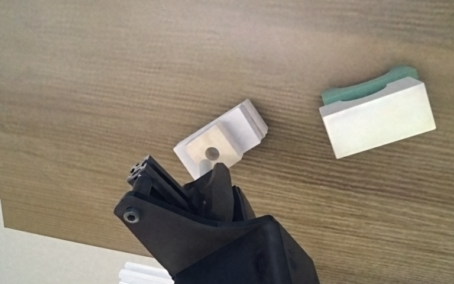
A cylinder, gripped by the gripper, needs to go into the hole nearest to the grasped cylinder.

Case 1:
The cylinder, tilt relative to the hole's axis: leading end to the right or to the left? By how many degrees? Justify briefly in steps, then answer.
Leading end at [205, 165]
10 mm back along its center line: [206, 172]
If it were straight, that would be at [201, 171]
The difference has a component of 4.8 px to the right
At about 1.59 px/mm, that's 4.8 / 1.59 = 3.0 mm
Its back end leans asin(3.0 / 10) = 17° that way, so its leading end points to the left
Answer: left, 17 degrees
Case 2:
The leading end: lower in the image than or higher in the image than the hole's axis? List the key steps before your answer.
Leading end at [205, 165], hole at [212, 154]
Gap along the axis ≈ 16.0 mm
Pushed straight in, it lands at [210, 156]
Its miss has a component of 2.5 px toward the bottom of the picture
Scale that way ≈ 1.38 px/mm
Offset = 2.5 / 1.38 = 1.8 mm
Answer: lower
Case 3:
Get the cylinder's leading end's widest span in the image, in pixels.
14 px
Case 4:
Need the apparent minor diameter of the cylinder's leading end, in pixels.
12 px
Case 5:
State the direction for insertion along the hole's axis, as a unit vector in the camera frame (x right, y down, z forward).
[0.17, -0.31, 0.94]
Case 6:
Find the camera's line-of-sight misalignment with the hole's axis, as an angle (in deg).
24 degrees
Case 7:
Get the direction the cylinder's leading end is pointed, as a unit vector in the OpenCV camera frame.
[-0.13, -0.38, 0.91]
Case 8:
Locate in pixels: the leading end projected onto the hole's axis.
[206, 162]
